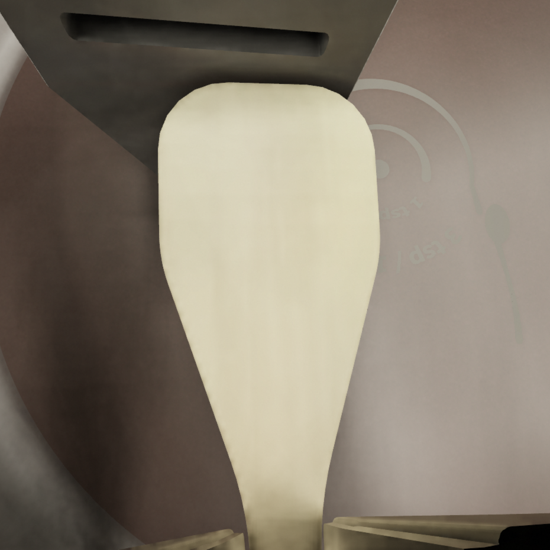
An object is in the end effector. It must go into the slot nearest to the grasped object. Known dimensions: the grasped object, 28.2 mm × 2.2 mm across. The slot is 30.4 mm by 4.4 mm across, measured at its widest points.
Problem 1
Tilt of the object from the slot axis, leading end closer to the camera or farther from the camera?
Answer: closer
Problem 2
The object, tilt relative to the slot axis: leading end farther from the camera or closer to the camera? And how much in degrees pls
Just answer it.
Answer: closer, 7.6°
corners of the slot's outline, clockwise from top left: (56, 11), (331, 33), (322, 57), (70, 39)
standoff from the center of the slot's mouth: 2 mm
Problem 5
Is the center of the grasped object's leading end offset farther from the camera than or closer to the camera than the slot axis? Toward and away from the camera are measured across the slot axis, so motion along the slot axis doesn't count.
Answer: farther
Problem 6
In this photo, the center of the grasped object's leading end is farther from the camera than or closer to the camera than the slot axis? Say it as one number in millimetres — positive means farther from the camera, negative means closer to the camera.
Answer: 6
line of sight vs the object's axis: 64.0°
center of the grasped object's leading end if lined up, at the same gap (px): (201, 52)
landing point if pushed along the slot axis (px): (267, 71)
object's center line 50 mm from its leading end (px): (283, 479)
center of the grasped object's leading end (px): (267, 85)
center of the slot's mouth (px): (201, 36)
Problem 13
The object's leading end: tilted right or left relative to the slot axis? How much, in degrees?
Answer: left, 1.1°
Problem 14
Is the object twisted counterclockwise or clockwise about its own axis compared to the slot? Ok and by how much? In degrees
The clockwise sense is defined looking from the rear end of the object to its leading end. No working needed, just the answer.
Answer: counterclockwise, 0.6°
